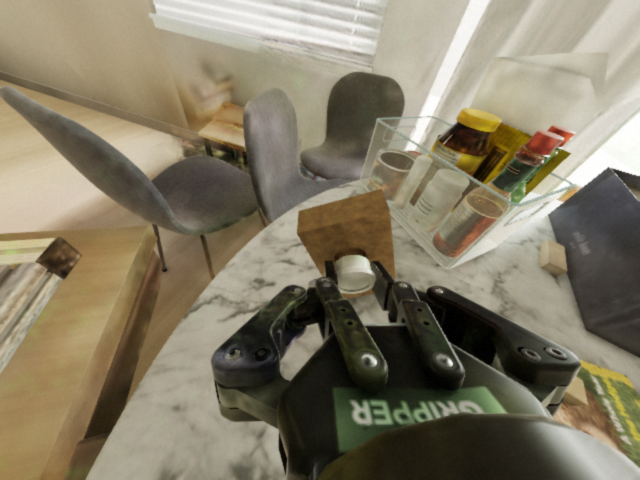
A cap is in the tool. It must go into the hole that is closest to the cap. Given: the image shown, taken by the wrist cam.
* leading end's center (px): (351, 265)
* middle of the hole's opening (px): (350, 258)
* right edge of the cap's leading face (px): (369, 263)
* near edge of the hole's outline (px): (348, 248)
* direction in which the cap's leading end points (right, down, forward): [-0.02, -0.76, 0.65]
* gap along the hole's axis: 17 mm
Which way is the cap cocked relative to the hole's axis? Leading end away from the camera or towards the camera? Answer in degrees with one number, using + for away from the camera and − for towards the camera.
-1
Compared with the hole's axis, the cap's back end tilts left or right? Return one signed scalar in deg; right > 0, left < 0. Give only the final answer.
0
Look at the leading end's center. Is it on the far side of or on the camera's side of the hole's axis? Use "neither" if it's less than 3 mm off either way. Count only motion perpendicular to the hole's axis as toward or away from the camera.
camera's side
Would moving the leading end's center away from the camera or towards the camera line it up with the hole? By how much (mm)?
14 mm away
